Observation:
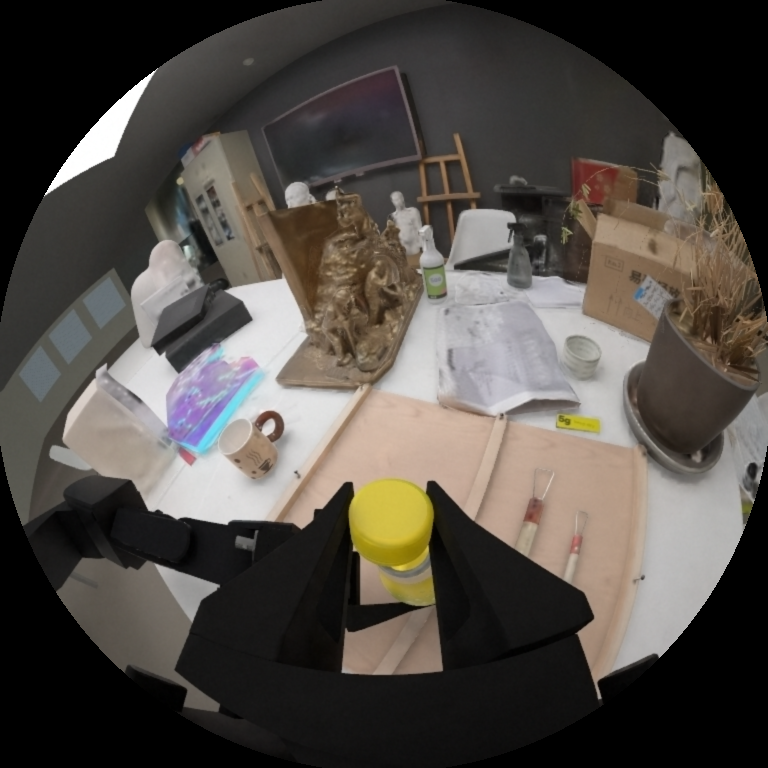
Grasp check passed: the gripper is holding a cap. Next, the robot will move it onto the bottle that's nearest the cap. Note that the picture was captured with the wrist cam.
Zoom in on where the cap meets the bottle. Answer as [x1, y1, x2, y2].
[350, 460, 480, 590]
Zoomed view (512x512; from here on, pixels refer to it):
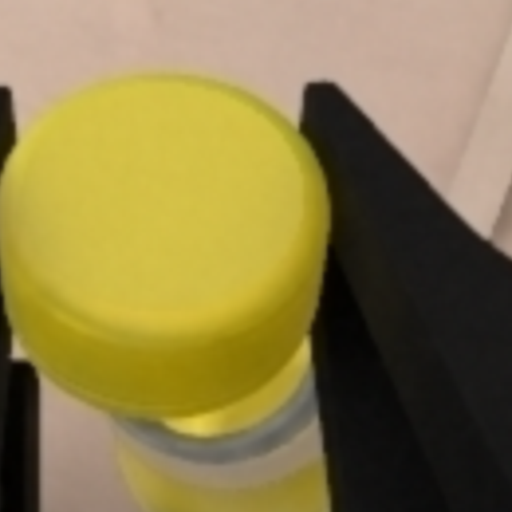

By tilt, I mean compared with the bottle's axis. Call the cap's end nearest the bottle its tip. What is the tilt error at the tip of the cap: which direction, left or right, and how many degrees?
Left, 12°

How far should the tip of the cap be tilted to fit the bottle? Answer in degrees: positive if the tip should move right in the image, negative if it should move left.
+12°

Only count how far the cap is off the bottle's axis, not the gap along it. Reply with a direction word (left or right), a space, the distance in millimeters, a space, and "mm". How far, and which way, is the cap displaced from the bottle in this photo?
left 3 mm

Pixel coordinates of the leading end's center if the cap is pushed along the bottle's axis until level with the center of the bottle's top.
(173, 296)

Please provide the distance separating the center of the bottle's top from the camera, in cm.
11.5 cm

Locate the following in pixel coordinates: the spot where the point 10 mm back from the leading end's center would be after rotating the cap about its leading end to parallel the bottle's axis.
(138, 259)

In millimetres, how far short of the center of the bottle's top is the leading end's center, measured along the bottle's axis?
Can't tell exactly from nearly end-on: roughly 0 to 12 mm. A side view would help.

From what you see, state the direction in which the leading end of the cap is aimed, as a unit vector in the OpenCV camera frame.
[0.01, 0.86, 0.51]

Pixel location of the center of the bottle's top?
(206, 336)

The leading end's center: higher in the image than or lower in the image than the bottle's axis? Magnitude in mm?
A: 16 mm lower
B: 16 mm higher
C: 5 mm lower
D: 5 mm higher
D

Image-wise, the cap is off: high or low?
High

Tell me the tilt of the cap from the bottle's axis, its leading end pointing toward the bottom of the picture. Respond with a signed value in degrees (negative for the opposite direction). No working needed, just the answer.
+14

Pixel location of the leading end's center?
(160, 283)
